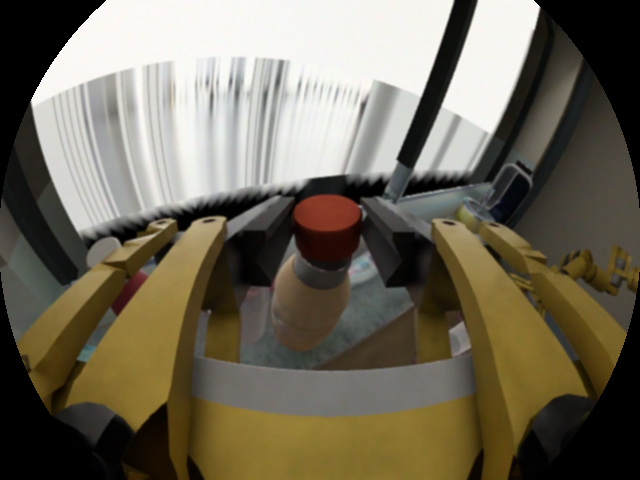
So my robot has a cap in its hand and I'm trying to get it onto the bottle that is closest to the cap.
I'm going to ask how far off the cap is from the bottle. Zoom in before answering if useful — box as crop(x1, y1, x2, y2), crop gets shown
crop(250, 190, 360, 300)
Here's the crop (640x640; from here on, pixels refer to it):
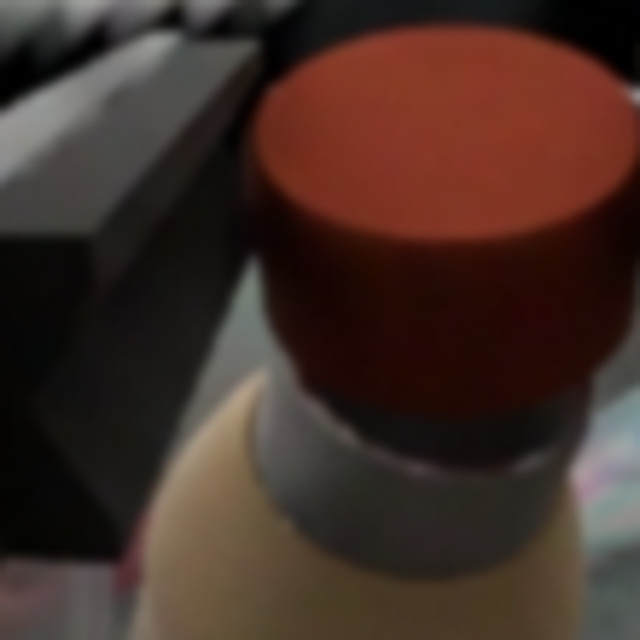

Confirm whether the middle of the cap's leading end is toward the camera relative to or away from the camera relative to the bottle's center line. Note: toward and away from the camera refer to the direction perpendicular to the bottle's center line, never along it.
away

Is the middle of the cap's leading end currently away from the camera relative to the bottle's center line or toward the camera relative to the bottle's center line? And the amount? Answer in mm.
away, 3.8 mm

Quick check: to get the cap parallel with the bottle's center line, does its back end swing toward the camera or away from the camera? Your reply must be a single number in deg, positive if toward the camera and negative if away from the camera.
1.0
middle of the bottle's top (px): (442, 348)
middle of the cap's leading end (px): (450, 280)
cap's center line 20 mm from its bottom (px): (448, 119)
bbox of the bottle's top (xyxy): [273, 232, 603, 486]
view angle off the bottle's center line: 44.2 degrees
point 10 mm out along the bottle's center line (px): (464, 283)
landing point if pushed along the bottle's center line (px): (437, 320)
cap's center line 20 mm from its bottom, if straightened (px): (499, 133)
